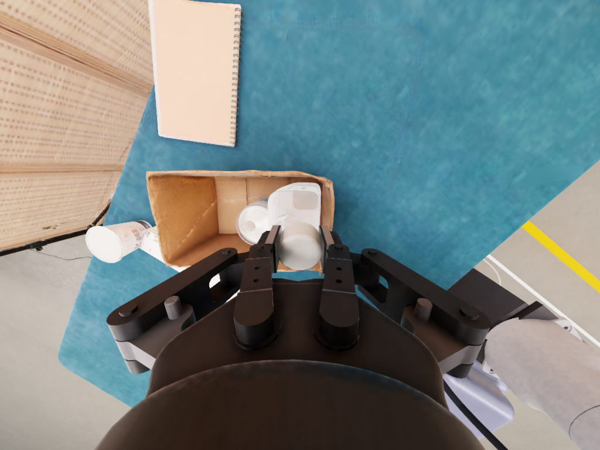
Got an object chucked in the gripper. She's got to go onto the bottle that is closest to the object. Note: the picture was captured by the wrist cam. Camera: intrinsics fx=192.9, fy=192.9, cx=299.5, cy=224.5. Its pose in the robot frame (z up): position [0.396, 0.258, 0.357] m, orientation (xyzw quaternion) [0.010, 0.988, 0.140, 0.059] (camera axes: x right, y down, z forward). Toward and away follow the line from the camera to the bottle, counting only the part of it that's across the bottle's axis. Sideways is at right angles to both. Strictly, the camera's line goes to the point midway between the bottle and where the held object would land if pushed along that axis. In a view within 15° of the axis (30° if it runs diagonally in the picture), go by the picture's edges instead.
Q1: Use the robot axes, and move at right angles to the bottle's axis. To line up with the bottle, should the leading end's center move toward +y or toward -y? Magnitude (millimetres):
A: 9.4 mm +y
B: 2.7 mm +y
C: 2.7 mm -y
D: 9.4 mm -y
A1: C
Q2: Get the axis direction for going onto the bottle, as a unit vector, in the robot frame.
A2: [0.00, 0.00, -1.00]
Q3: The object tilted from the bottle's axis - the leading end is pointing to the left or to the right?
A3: left
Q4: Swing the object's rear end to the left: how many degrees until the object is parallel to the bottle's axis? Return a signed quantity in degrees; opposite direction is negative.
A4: 9
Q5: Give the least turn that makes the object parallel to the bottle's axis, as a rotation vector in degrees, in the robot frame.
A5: [9, 5, 0]
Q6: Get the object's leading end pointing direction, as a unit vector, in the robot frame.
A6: [0.09, -0.16, -0.98]
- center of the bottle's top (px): (284, 234)
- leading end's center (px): (300, 239)
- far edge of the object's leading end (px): (292, 255)
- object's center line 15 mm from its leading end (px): (299, 250)
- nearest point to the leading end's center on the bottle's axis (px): (283, 236)
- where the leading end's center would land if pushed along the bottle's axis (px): (300, 238)
